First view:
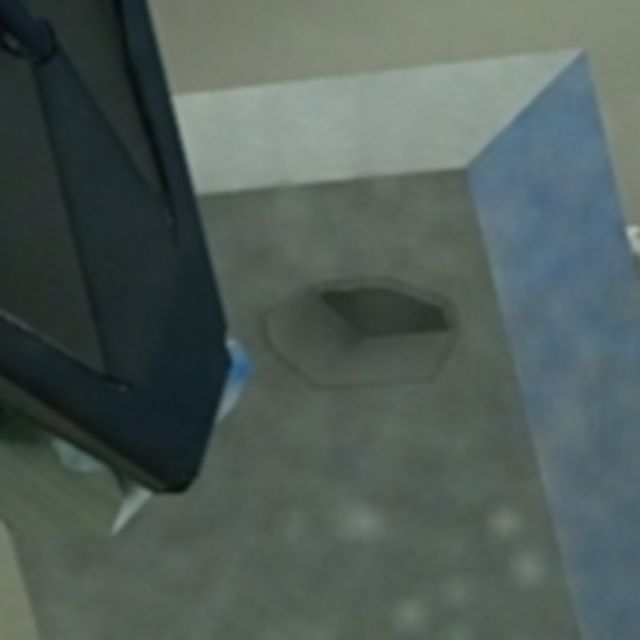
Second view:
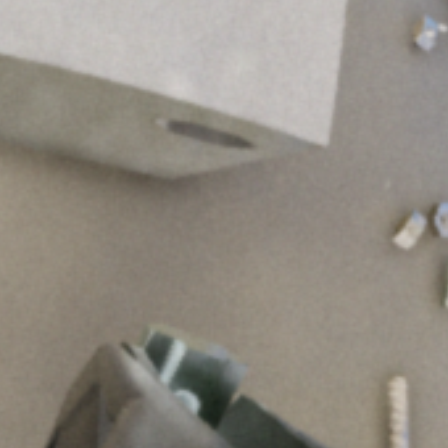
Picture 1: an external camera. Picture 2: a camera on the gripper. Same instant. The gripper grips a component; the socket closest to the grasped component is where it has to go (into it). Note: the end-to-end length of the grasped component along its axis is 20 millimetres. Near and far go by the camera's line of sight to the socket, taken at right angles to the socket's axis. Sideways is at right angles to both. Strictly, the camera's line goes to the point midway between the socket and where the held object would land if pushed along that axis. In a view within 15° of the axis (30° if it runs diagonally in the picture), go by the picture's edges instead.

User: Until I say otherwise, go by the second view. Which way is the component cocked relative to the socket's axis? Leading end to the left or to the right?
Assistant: right
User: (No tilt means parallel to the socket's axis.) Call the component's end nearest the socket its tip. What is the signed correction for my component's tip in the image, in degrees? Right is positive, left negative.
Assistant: -15.0°
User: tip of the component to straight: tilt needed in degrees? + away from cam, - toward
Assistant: +5.0°
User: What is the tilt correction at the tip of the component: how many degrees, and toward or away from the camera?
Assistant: 5.0° away from the camera
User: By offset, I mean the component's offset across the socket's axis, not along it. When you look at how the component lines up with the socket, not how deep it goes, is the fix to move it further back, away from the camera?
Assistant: Yes
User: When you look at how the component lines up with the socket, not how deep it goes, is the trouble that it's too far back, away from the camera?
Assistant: No
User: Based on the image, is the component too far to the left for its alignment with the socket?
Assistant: No
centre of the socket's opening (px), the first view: (360, 333)
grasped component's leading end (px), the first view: (167, 358)
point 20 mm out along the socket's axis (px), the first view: (277, 418)
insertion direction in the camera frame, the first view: [0.38, -0.36, 0.85]
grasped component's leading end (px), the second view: (197, 342)
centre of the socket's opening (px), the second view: (205, 134)
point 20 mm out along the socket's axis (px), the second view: (185, 241)
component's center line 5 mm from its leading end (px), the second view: (184, 370)
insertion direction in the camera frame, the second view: [0.19, -0.98, -0.02]
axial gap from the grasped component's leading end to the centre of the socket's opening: 35.9 mm
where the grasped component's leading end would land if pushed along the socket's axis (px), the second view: (238, 123)
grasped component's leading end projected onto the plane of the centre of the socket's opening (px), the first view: (328, 208)
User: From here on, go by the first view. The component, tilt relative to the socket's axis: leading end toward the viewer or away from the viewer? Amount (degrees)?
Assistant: 15.6° toward
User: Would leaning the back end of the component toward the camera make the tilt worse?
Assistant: No
